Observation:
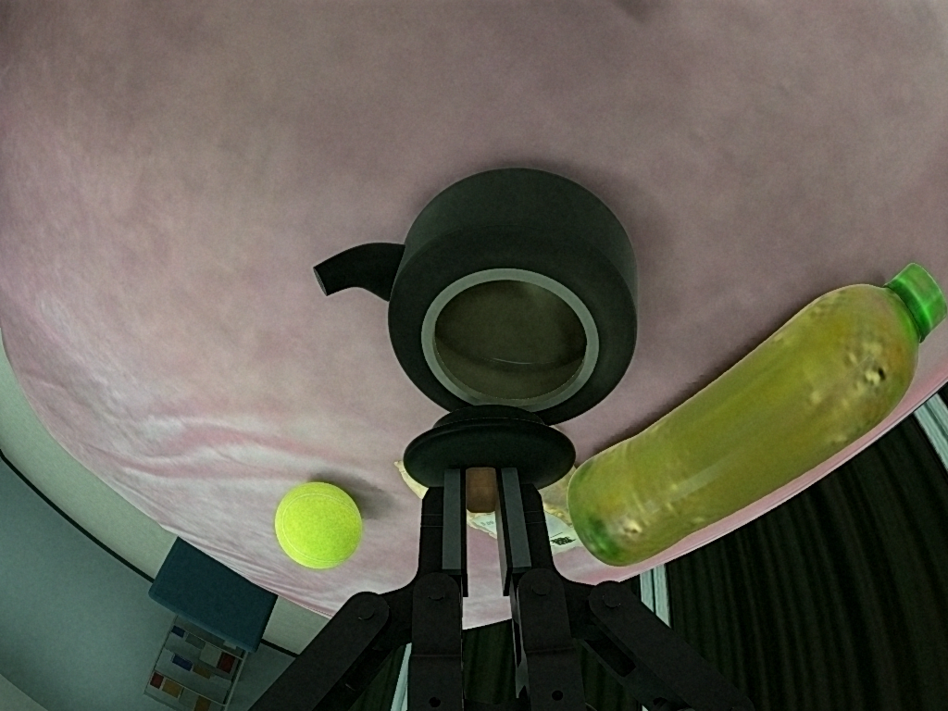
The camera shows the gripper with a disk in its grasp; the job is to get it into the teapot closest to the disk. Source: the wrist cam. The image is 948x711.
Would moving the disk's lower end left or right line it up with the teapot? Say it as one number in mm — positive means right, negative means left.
2.4
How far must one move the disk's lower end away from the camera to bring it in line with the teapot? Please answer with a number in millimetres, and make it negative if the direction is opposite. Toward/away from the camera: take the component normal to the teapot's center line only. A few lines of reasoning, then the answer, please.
Leading end at x=488, y=435, teapot at x=509, y=349
Gap along the axis ≈ 7.4 mm
Pushed straight in, it lands at x=491, y=420
Its miss has a component of 72.6 px away from the camera
Scale that way ≈ 2.13 px/mm
Offset = 72.6 / 2.13 = 34.1 mm
Answer: -34.1
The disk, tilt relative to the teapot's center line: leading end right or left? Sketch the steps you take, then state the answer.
Leading end at x=488, y=435
20 mm back along its center line: x=490, y=486
If it were straight, that would be at x=481, y=479
The difference has a component of 10.1 px right
At about 2.98 px/mm, that's 10.1 / 2.98 = 3.4 mm
Its tail end leans asin(3.4 / 20) = 10° that way, so its leading end points left
Answer: Left
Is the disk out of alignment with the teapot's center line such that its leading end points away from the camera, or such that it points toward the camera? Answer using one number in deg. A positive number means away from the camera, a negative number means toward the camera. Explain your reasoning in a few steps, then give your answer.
If it were straight, the disk would be seen about 49° from end-on
It's seen about 61° from end-on
Its tail end leans 61 - 49 = 12° away from the camera, so its leading end points toward the camera
Answer: -12
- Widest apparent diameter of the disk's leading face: 115 px
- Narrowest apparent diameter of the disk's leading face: 56 px
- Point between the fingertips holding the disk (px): x=481, y=501
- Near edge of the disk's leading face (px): x=495, y=403
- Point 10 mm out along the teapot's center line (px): x=506, y=369
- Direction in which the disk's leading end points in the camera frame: [-0.01, -0.77, 0.64]
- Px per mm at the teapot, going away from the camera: 2.5
